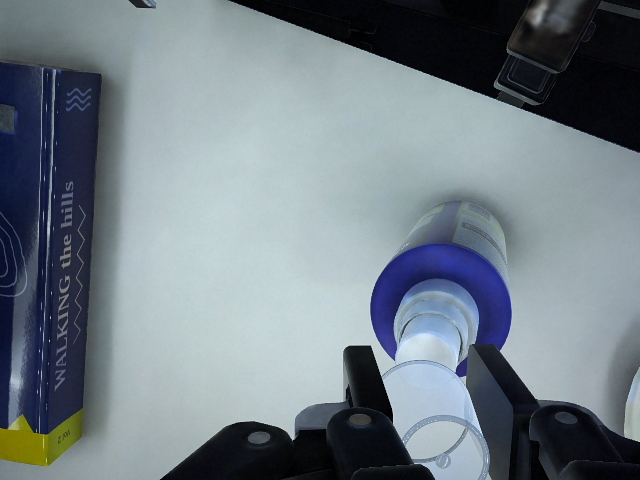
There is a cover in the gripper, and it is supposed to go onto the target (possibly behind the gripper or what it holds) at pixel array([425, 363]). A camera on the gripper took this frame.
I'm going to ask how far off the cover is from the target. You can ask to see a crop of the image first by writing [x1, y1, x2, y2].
[310, 270, 520, 480]
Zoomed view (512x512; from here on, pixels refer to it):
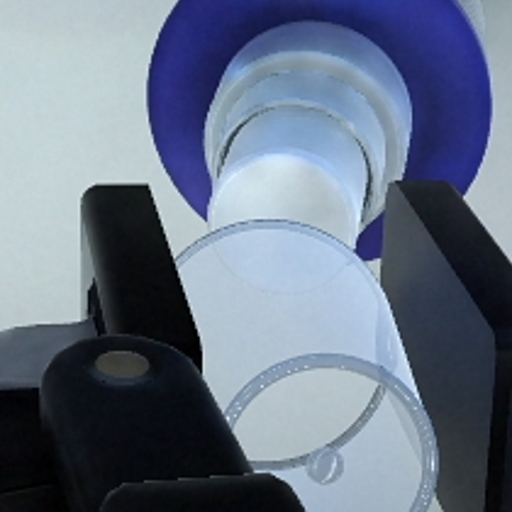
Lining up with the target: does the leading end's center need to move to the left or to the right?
Left
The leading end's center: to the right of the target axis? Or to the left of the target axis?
Right
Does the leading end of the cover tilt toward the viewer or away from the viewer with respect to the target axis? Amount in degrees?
10° away
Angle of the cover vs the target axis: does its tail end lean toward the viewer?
Yes
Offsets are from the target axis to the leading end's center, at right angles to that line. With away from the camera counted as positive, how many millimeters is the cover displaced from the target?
2 mm
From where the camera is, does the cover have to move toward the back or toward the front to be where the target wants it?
front
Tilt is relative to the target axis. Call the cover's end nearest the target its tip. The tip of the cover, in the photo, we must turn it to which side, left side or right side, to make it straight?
right
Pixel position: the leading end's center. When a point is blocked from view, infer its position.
[266, 344]
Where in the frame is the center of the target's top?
[280, 226]
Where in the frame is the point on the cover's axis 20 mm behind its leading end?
[300, 415]
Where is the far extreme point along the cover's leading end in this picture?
[238, 466]
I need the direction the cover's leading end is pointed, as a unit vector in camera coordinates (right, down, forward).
[-0.01, -0.07, 1.00]
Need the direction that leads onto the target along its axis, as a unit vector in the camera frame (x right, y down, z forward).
[0.24, -0.17, 0.95]
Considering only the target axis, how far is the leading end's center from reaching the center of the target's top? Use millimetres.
28 mm
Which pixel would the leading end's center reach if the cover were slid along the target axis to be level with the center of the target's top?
[291, 244]
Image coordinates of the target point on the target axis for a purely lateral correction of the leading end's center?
[253, 324]
